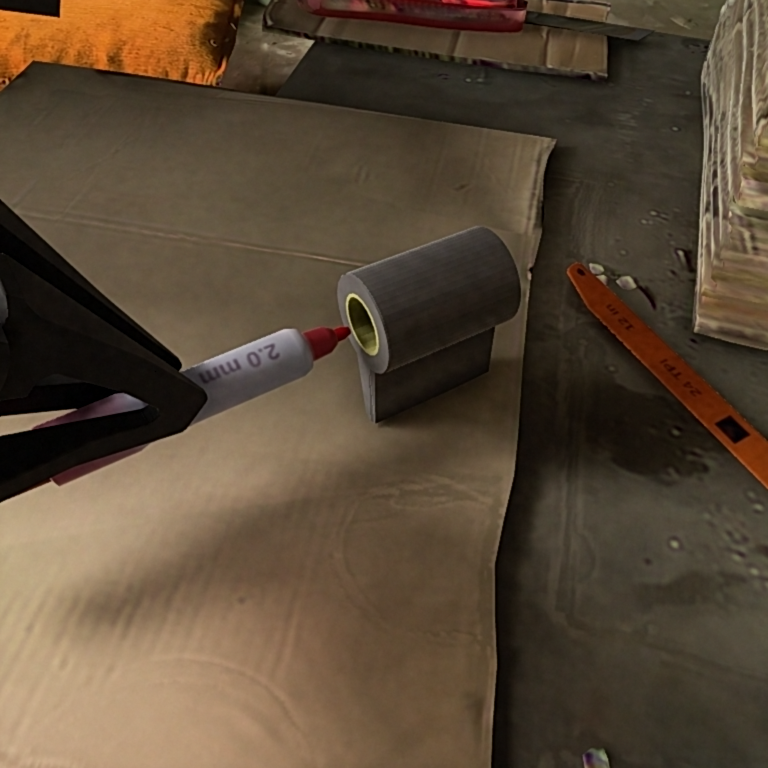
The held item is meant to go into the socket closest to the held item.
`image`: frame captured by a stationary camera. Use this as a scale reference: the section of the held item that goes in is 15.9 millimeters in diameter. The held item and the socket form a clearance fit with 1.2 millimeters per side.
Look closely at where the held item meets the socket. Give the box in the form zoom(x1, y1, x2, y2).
zoom(140, 170, 420, 450)
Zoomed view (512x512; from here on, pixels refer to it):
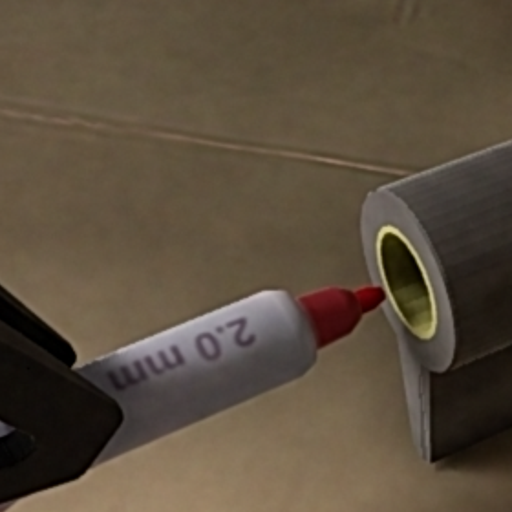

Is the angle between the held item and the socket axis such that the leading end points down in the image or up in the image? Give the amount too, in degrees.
up, 1°

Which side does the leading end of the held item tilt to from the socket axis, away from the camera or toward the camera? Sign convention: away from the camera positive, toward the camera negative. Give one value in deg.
-1
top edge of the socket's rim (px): (385, 232)
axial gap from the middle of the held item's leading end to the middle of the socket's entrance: 1.6 mm
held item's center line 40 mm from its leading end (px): (173, 380)
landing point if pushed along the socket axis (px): (392, 288)
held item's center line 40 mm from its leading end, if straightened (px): (172, 375)
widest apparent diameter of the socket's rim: 107 px
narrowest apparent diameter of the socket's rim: 37 px

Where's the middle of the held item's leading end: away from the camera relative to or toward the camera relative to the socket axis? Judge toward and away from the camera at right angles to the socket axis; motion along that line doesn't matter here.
away
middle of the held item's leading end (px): (384, 291)
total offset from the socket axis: 7.2 mm
